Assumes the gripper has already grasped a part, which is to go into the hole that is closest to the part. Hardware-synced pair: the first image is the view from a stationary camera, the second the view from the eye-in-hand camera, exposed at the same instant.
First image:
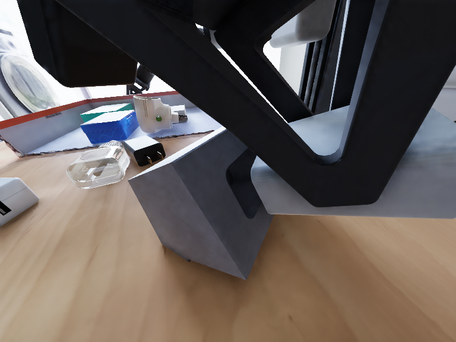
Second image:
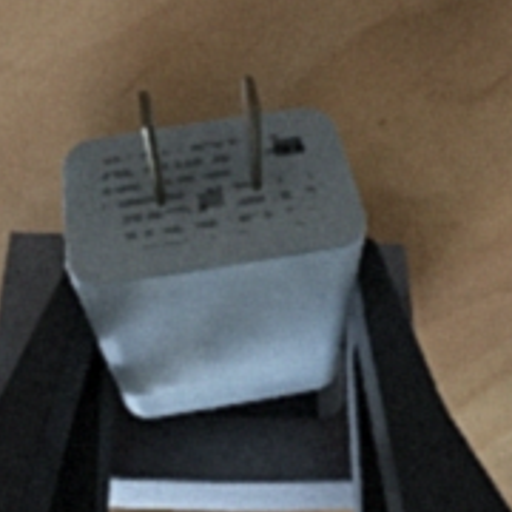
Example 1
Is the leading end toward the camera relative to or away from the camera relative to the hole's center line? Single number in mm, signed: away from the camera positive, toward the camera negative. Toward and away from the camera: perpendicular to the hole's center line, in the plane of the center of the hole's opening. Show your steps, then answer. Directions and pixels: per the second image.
The second image: leading end at [224, 344], hole at [240, 353]
The first image: leading end at [268, 167], hole at [256, 173]
Let g be the gap along the axis, d the offset away from the second image's camera, and s the offset to the right in the second image
s ≈ -3.3 mm
In the second image it looks 1.1 mm out along the axis: 0.34 g + 0.94 d + 0.03 s = 1.1
In the first image it looks 6.2 mm out along the axis: 0.86 g + 0.17 d - 0.49 s = 6.2
Solving: g = 5.5 mm, d = -0.7 mm
=> -0.7
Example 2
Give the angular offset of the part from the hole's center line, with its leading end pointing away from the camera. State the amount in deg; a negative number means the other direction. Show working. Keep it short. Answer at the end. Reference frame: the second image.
Leading end at [224, 344]
50 mm back along its center line: [206, 178]
If it were straight, that would be at [239, 208]
The difference has a component of 27.2 px away from the camera
At about 6.64 px/mm, that's 27.2 / 6.64 = 4.1 mm
Its back end leans asin(4.1 / 50) = 5° that way, so its leading end points toward the camera
=> -5
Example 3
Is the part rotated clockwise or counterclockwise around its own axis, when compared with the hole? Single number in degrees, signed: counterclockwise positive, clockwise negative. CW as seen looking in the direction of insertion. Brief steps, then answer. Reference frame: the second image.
Across its leading end, its midline runs from [120, 361] to [326, 327]
Matched to the hole, that would run from [120, 345] to [329, 343]
So it's rolled about 10° counterclockwise
=> 10
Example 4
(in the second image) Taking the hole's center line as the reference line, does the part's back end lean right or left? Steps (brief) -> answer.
Leading end at [224, 344]
50 mm back along its center line: [206, 178]
If it were straight, that would be at [239, 208]
The difference has a component of 37.3 px left
At about 7.77 px/mm, that's 37.3 / 7.77 = 4.8 mm
Its back end leans asin(4.8 / 50) = 6° that way, so its leading end points right
=> Left
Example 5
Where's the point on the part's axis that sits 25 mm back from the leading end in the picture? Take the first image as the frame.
[331, 158]
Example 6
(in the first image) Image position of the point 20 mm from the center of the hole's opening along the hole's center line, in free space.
[299, 165]
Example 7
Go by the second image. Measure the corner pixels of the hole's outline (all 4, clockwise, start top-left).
[140, 290], [339, 295], [346, 417], [134, 414]
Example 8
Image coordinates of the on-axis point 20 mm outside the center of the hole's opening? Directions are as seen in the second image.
[247, 314]
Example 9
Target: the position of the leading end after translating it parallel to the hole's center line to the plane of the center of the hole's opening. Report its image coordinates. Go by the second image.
[223, 354]
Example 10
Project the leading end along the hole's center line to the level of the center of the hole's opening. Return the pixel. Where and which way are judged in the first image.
[258, 169]
